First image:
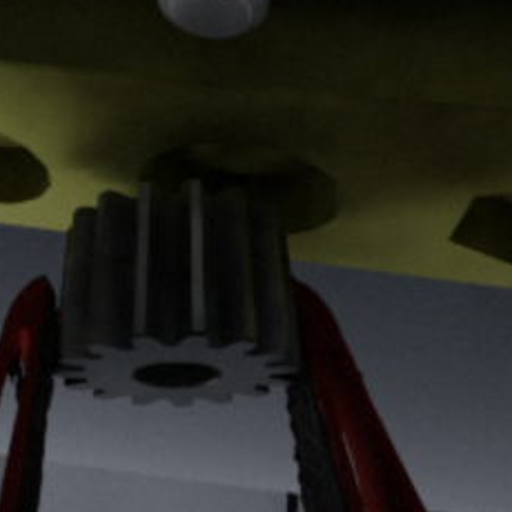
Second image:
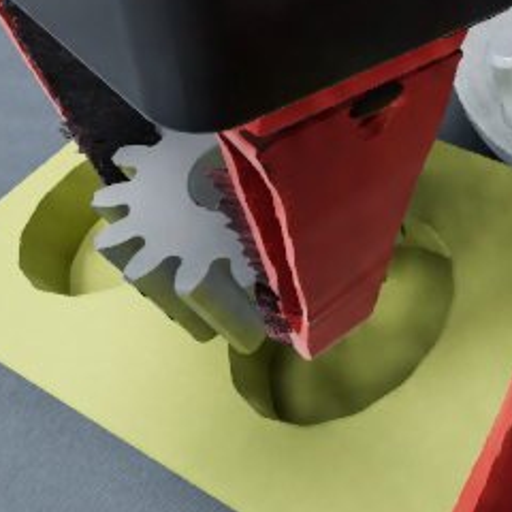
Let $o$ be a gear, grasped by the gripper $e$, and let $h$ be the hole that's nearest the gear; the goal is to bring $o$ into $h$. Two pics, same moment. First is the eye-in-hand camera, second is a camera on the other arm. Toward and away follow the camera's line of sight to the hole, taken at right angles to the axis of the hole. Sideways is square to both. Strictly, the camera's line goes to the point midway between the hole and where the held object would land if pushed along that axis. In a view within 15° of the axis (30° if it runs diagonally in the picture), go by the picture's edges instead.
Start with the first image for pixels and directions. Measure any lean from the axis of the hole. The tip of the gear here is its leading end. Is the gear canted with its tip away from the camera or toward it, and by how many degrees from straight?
Tip away from the camera, 3°

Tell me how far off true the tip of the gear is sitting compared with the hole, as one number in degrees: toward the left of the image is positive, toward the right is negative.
9°

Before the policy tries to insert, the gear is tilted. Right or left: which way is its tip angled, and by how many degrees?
Left, 9 degrees

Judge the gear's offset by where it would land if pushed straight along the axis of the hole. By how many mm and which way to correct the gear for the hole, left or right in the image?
12 mm right

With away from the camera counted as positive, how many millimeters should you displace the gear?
3 mm
